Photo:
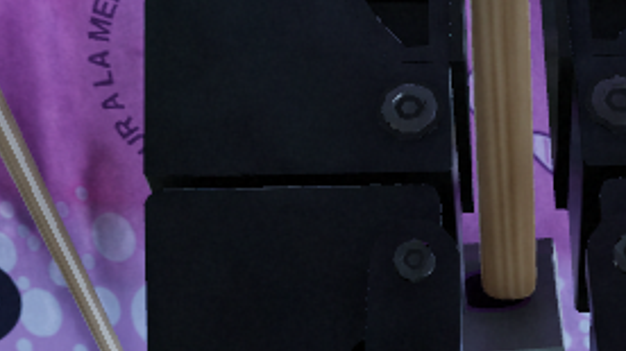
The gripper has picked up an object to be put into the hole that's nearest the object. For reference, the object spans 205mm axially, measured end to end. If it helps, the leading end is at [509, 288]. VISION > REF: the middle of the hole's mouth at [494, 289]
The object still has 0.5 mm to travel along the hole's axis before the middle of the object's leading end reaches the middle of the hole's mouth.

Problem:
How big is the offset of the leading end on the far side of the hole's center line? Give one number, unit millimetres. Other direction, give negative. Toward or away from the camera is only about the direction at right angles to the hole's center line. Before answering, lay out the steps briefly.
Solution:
Leading end at [509, 288], hole at [494, 289]
Gap along the axis ≈ 0.5 mm
Pushed straight in, it lands at [509, 290]
Its miss has a component of 2.2 px closer to the camera
Scale that way ≈ 4.56 px/mm
Offset = 2.2 / 4.56 = 0.5 mm
Final answer: -0.5

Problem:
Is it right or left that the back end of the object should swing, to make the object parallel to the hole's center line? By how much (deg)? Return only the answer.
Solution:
left, 3°

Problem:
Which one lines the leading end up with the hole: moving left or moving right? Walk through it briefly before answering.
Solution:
Leading end at [509, 288], hole at [494, 289]
Gap along the axis ≈ 0.5 mm
Pushed straight in, it lands at [509, 290]
Its miss has a component of 15.0 px right
Scale that way ≈ 5.22 px/mm
Offset = 15.0 / 5.22 = 2.9 mm
Final answer: left

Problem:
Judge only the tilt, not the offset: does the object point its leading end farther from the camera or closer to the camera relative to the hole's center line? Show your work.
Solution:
If it were straight, the object would be seen about 38° from end-on
It's seen about 32° from end-on
Its back end leans 38 - 32 = 6° closer to the camera, so its leading end points farther from the camera
Final answer: farther
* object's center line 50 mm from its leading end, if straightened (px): [483, 90]
